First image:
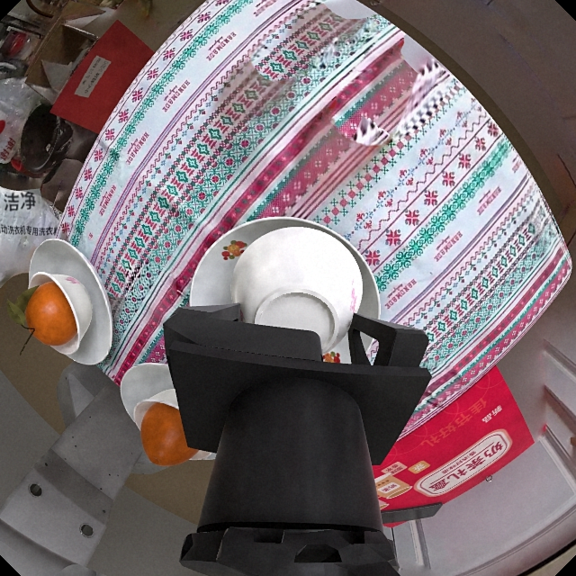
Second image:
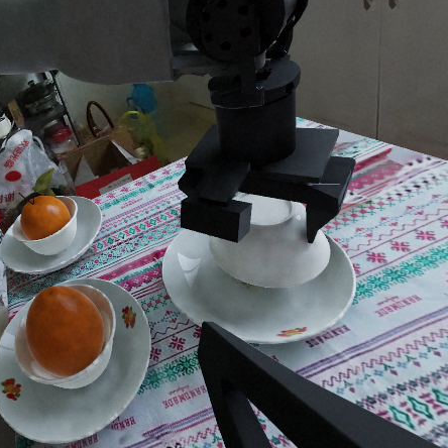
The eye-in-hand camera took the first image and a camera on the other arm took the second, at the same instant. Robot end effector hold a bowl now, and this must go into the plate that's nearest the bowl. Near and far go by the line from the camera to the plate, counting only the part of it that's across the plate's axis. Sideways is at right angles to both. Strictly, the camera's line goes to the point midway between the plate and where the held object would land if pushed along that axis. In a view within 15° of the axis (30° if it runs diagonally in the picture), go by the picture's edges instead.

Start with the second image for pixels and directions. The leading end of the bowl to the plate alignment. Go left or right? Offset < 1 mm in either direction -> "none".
left

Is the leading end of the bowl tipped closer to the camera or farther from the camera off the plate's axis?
farther

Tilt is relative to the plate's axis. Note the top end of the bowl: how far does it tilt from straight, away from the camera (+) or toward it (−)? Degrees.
-4°

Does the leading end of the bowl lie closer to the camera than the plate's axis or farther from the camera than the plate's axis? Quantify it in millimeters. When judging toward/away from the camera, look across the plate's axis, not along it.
farther, 21.8 mm

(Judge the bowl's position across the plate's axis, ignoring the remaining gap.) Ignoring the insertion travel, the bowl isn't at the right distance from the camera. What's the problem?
It's too far from the camera.

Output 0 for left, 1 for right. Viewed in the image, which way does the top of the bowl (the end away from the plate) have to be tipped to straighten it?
0

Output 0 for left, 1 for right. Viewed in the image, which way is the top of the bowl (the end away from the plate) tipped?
1

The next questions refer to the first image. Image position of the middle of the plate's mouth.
x=281, y=318

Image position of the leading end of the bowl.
x=296, y=292

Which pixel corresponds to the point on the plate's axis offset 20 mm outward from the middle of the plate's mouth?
x=278, y=328

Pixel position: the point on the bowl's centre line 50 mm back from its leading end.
x=296, y=322

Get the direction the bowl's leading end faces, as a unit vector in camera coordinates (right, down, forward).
[0.03, -0.37, 0.93]

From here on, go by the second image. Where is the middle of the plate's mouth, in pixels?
x=245, y=263

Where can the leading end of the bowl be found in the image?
x=264, y=244

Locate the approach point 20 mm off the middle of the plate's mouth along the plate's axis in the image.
x=243, y=250

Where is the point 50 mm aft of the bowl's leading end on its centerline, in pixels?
x=262, y=210

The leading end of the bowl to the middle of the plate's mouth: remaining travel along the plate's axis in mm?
6.0 mm

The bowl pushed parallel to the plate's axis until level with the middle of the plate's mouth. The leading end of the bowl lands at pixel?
x=265, y=248

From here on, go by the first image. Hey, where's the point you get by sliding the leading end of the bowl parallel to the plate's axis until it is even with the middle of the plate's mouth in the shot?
x=297, y=290
